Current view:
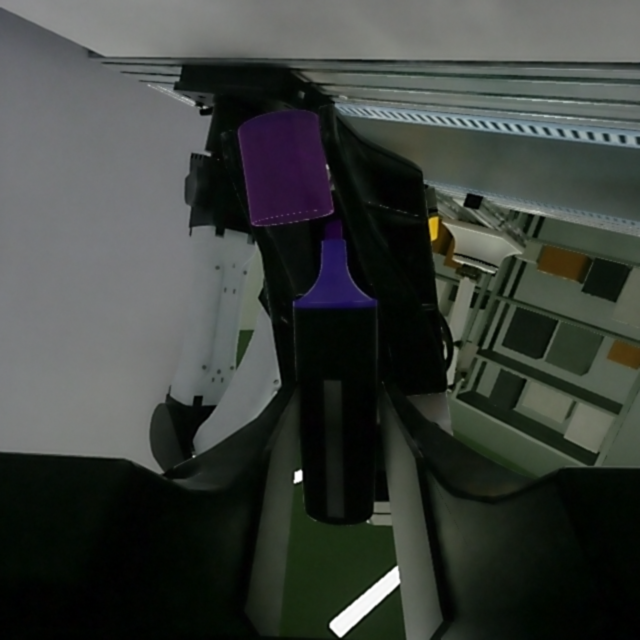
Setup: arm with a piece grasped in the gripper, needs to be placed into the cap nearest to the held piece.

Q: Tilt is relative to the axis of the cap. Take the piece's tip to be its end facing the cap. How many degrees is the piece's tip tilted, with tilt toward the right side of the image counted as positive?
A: 7°
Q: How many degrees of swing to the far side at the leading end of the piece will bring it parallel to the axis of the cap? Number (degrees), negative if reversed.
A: 3
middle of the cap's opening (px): [292, 218]
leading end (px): [333, 219]
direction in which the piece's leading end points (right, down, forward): [-0.02, -0.99, -0.12]
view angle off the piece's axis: 84 degrees
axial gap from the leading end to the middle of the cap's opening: 0.0025 m
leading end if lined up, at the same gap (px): [293, 225]
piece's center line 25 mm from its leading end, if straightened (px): [344, 296]
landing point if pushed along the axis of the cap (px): [332, 211]
